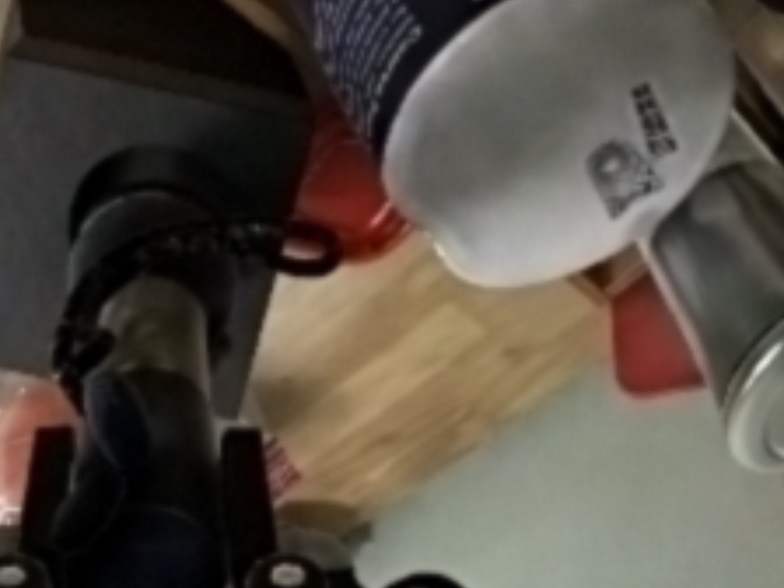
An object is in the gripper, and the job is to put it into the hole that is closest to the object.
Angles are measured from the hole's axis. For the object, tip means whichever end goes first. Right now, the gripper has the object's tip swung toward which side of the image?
Left
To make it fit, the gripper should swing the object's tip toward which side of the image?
Right
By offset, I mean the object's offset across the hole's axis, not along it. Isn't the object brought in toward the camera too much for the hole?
No
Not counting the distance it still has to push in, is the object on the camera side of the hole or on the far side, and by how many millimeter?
On the far side, 3 mm.
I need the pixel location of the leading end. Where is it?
(154, 253)
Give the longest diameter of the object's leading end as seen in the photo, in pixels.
156 px
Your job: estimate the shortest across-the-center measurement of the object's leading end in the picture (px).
146 px
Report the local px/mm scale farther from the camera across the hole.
3.4
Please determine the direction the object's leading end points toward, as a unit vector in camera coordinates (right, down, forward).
[0.03, -0.29, 0.96]
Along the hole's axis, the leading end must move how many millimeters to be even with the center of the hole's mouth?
Can't tell exactly from this far: probably 6 to 40 mm. A closer look would help.
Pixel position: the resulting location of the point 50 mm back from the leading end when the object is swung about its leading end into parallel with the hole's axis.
(138, 330)
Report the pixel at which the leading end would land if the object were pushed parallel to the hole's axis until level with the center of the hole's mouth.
(156, 240)
